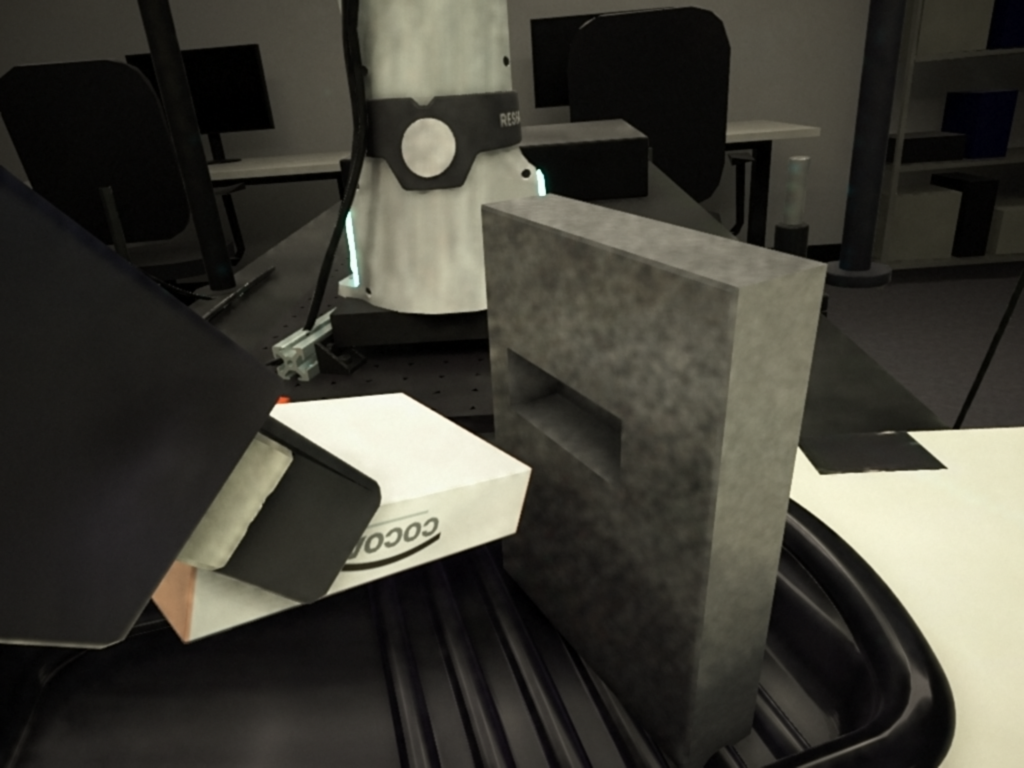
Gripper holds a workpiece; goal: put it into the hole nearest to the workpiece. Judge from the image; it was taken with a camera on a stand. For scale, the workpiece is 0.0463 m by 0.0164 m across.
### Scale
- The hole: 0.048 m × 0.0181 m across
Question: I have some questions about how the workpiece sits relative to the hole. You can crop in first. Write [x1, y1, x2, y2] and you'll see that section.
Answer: [310, 170, 730, 590]
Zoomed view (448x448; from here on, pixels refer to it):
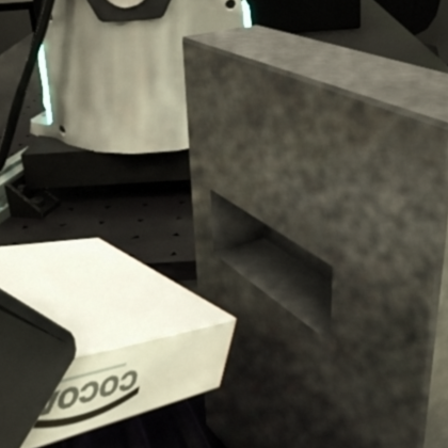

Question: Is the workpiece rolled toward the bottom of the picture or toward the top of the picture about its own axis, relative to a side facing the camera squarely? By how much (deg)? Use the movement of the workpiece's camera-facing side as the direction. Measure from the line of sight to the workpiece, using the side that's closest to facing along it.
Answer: 32 deg down

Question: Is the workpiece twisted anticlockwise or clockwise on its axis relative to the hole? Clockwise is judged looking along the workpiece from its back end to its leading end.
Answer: Clockwise

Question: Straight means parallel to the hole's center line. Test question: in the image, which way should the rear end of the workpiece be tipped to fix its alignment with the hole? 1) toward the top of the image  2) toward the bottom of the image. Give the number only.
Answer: 2

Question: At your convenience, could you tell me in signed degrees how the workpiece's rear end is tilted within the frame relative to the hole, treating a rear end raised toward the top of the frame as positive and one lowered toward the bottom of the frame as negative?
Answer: +6°

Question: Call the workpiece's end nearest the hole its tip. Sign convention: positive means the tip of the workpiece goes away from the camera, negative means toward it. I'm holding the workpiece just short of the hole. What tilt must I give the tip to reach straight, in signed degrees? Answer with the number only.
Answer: -23

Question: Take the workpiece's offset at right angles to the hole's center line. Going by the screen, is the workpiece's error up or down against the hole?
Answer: The error is down on the screen.

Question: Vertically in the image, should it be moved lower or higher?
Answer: Higher

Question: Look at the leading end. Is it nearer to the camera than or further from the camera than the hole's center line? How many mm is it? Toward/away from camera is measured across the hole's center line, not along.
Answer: 11.2 mm further

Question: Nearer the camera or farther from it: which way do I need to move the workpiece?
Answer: Nearer the camera.

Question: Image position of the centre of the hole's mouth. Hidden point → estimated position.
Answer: [264, 258]

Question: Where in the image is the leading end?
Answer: [155, 307]

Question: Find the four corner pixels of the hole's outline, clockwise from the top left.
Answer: [210, 188], [332, 266], [330, 342], [213, 253]

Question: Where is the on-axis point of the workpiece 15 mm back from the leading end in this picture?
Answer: [103, 317]

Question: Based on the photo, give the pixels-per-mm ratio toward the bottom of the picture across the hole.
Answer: 4.4

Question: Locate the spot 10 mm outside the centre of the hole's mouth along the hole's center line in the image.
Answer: [227, 271]

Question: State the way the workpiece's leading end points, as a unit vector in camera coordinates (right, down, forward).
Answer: [0.67, -0.06, 0.74]

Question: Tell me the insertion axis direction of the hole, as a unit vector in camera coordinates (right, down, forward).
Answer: [0.86, -0.26, 0.44]

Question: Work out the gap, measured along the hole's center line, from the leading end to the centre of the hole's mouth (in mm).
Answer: 24.7

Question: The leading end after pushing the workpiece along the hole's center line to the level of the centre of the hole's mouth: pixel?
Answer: [246, 276]
